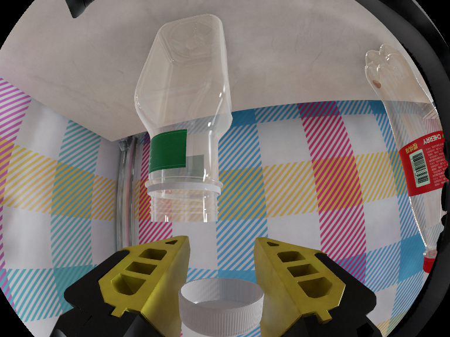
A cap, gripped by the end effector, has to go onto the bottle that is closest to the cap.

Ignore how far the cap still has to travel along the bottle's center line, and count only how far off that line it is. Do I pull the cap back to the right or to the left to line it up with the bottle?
left
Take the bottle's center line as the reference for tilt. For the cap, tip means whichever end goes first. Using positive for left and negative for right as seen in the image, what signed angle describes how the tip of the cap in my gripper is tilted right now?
-4°
